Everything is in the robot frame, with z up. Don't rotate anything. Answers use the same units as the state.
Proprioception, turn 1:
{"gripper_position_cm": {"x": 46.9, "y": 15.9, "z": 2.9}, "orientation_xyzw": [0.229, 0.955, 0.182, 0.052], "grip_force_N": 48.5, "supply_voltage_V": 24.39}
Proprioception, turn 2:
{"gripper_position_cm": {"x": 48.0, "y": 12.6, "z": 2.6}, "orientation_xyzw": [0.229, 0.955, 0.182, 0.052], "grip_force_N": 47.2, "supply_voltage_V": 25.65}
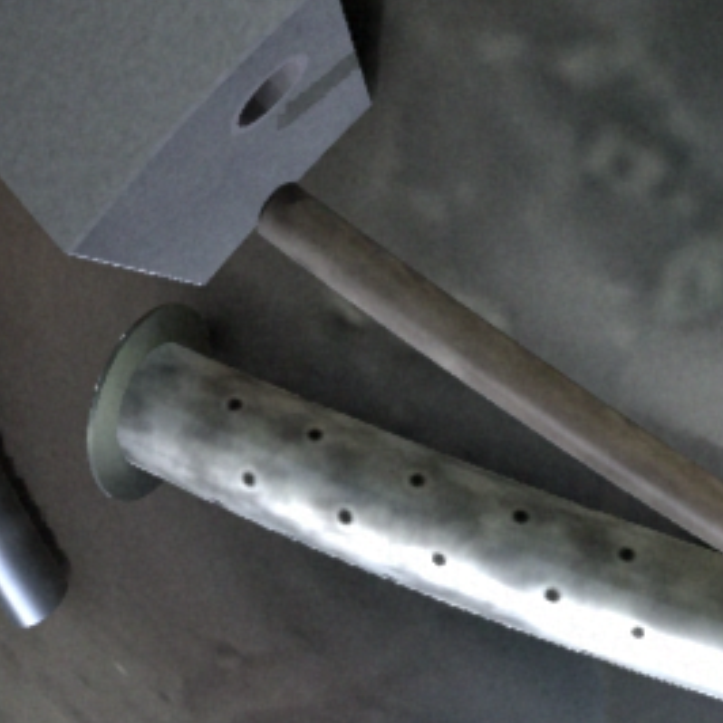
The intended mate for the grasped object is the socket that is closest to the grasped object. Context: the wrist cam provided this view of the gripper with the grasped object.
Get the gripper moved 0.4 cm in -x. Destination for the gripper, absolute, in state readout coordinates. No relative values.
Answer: {"x": 47.6, "y": 12.6, "z": 2.6}

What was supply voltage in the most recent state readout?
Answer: 25.65 V
